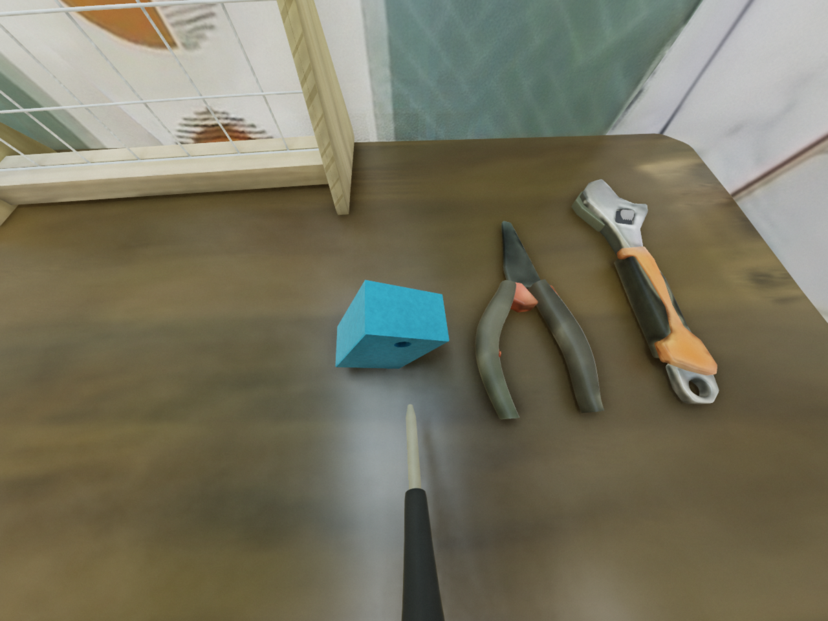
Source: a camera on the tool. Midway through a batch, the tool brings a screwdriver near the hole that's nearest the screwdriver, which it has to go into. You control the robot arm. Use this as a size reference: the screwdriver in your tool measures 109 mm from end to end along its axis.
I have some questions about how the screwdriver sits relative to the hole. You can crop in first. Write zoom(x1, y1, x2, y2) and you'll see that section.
zoom(330, 310, 530, 510)
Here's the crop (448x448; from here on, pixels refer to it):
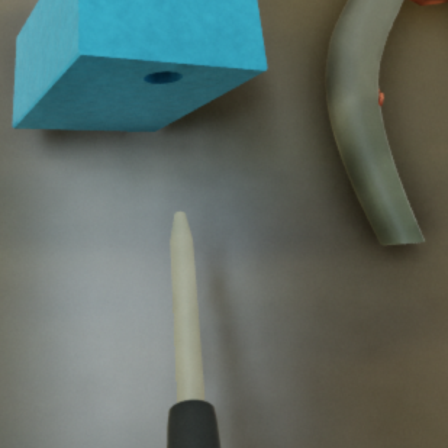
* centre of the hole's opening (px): (163, 77)
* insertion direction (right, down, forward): [-0.08, -0.90, 0.42]
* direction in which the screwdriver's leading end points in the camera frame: [-0.07, -0.63, 0.77]
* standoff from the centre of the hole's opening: 2.94 cm
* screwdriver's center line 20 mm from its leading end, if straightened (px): (187, 321)
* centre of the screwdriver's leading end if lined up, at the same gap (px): (172, 213)
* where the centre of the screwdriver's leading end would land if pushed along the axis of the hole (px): (170, 82)

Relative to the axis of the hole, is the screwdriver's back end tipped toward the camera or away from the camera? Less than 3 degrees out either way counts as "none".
toward

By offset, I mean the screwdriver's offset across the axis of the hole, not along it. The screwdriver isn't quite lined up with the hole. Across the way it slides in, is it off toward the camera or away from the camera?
away

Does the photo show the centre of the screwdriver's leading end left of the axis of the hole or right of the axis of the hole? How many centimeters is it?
0.16 cm right

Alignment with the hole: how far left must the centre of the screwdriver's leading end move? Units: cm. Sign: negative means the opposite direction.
0.16
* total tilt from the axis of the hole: 26 degrees
